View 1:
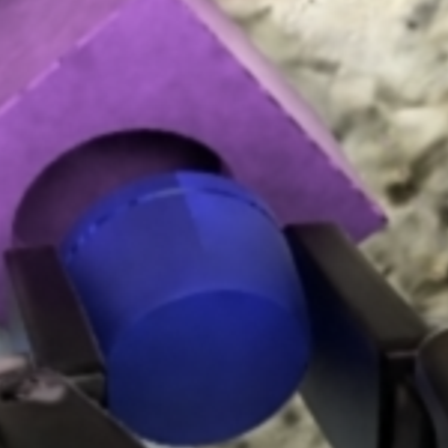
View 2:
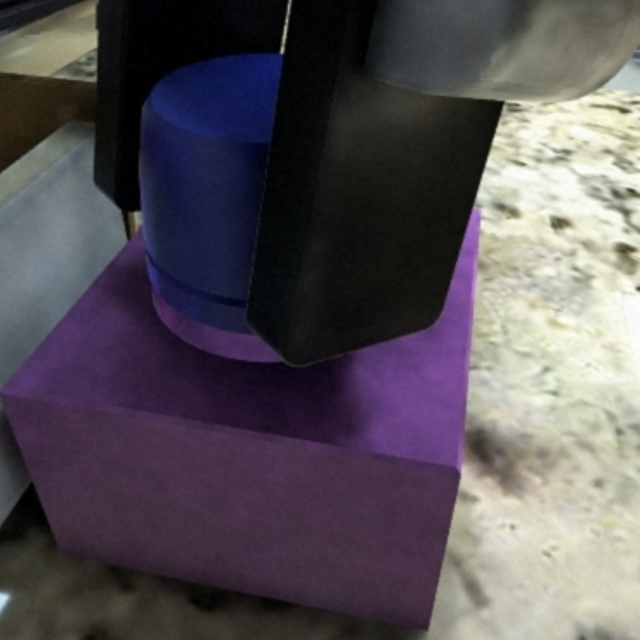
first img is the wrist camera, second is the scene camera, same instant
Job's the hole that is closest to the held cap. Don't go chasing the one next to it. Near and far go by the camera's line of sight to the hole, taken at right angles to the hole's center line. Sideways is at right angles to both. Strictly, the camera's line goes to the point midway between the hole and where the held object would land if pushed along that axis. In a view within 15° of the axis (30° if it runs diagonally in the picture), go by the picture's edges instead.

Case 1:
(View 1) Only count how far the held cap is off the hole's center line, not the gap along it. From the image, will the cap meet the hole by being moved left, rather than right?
Yes

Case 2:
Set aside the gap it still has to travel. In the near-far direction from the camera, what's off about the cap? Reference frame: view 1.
It's too far from the camera.

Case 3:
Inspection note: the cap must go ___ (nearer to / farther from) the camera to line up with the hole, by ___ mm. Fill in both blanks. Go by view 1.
Nearer to, 3.0 mm

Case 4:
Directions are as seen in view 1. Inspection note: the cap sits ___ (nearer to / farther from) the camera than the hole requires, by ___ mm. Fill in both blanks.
Farther from, 3.0 mm
